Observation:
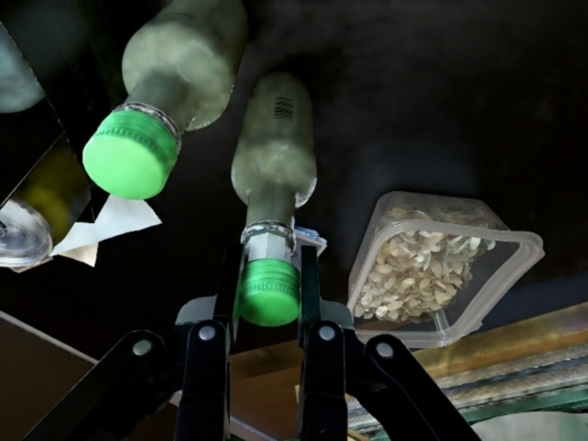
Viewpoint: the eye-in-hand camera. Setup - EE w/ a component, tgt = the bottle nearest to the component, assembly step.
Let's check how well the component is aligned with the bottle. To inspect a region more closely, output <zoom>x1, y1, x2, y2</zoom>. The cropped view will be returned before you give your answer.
<zoom>230, 250, 330, 350</zoom>
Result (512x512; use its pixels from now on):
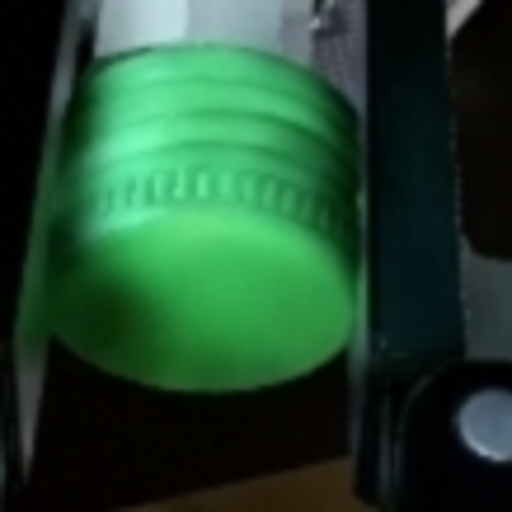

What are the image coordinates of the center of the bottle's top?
x=184, y=119

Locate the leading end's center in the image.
x=212, y=132

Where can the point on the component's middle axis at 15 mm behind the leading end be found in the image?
x=204, y=290

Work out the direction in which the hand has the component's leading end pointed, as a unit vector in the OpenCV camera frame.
[-0.01, -0.69, 0.72]

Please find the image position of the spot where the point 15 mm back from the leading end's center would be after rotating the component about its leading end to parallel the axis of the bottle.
x=201, y=290

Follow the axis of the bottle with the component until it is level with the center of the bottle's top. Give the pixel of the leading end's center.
x=213, y=122

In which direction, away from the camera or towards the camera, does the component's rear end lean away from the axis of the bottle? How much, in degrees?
0 deg

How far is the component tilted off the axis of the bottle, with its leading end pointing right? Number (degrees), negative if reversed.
-1

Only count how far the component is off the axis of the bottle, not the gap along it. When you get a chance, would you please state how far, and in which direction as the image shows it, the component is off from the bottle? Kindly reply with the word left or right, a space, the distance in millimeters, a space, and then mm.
right 2.4 mm

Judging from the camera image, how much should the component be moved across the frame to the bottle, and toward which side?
2.4 mm toward the left

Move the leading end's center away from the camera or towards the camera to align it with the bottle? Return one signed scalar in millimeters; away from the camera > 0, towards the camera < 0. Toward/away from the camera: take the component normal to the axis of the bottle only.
-0.1
